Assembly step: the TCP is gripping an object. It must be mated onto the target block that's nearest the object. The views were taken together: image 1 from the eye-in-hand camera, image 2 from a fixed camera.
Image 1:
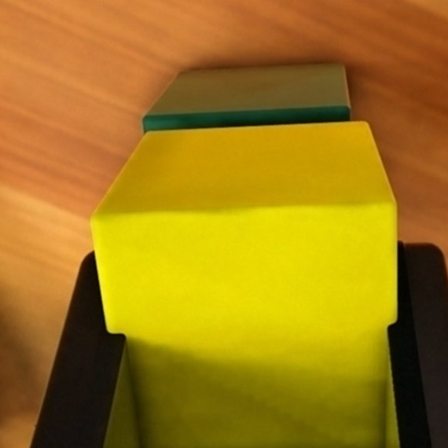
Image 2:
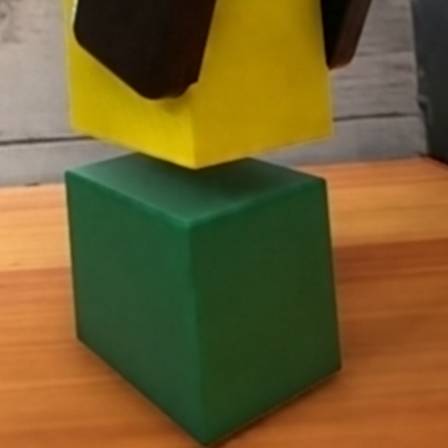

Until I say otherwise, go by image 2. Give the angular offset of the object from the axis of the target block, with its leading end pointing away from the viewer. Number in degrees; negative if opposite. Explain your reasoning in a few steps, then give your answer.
Leading end at (193, 133)
10 mm back along its center line: (189, 72)
If it were straight, that would be at (189, 73)
The difference has a component of 0.4 px away from the viewer
At about 1.07 px/mm, that's 0.4 / 1.07 = 0.4 mm
Its tail end leans asin(0.4 / 10) = 2° that way, so its leading end points toward the viewer
Answer: -2

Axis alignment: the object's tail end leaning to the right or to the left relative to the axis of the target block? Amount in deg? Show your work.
Leading end at (193, 133)
10 mm back along its center line: (189, 72)
If it were straight, that would be at (189, 73)
The difference has a component of 0.9 px to the right
At about 6.37 px/mm, that's 0.9 / 6.37 = 0.1 mm
Its tail end leans asin(0.1 / 10) = 1° that way, so its leading end points to the left
Answer: 1° right

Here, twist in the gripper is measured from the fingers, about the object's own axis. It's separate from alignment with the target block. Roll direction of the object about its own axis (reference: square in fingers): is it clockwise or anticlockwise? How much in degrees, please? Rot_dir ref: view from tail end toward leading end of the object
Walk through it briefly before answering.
Across its leading end, its midline runs from (123, 147) to (256, 121)
Square in the fingers, that would run from (121, 147) to (257, 122)
So it's rolled about 1° anticlockwise
Answer: 1° anticlockwise

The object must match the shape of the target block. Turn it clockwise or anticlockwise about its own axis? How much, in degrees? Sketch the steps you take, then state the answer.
Across its leading end, its midline runs from (123, 147) to (256, 121)
Matched to the target block, that would run from (123, 148) to (255, 121)
So it's rolled about 0°
Answer: 0°

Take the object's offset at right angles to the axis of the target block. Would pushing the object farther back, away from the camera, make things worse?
Yes

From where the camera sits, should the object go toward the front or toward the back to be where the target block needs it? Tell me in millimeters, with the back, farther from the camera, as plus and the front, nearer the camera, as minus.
-1.2 mm
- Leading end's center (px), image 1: (263, 227)
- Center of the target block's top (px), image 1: (253, 209)
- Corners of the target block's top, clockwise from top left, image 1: (139, 115), (351, 106), (357, 295), (164, 302)
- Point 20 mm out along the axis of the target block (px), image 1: (239, 274)
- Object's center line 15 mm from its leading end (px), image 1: (258, 278)
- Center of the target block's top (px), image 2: (186, 172)
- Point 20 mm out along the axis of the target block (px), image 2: (177, 50)
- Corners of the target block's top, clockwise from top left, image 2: (61, 169), (186, 137), (330, 177), (187, 225)
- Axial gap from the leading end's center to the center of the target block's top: 6.0 mm
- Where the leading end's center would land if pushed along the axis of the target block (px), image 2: (196, 170)
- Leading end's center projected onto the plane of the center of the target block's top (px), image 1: (266, 210)

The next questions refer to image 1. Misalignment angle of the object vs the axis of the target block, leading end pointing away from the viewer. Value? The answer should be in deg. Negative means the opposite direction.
1

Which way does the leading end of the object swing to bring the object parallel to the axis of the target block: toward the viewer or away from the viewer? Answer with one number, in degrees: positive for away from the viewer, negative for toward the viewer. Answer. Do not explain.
-1
